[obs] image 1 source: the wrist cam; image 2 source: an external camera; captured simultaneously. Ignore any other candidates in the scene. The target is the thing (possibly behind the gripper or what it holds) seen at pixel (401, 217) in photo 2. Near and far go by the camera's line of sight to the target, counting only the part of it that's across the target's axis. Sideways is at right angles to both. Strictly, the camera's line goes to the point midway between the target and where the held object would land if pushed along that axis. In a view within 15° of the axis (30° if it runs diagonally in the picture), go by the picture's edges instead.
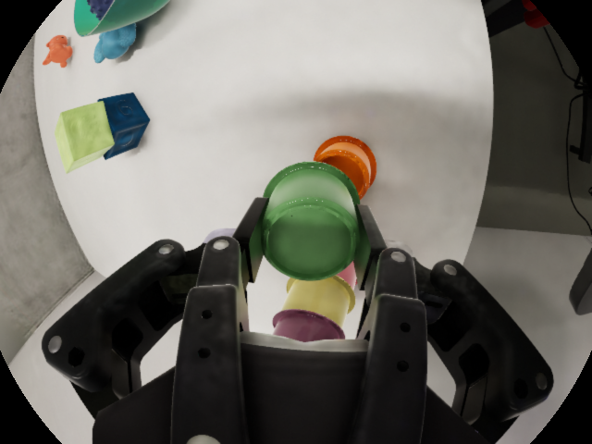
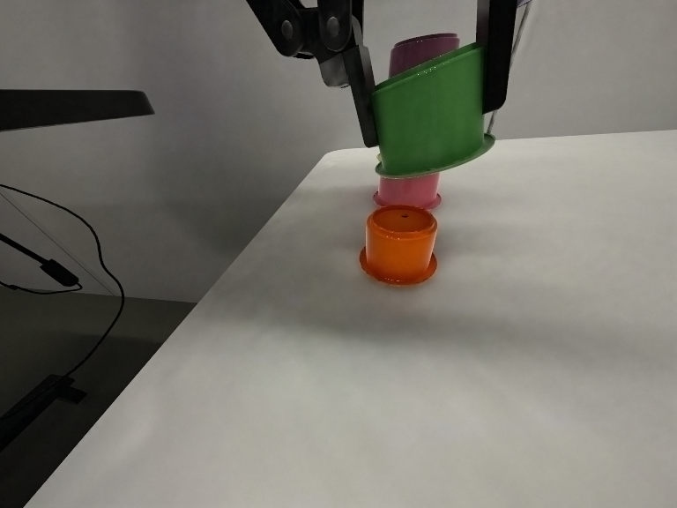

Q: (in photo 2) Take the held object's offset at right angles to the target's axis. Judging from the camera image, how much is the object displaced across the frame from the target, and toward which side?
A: 9.7 mm toward the right

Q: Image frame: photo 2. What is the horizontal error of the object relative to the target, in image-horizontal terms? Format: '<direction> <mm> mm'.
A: right 9.7 mm

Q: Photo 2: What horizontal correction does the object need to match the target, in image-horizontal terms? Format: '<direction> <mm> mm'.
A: left 9.7 mm

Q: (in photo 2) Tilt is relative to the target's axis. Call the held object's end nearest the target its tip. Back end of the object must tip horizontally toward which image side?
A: Right

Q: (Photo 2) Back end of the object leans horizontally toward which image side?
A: Left

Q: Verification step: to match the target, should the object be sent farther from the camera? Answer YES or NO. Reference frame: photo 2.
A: NO
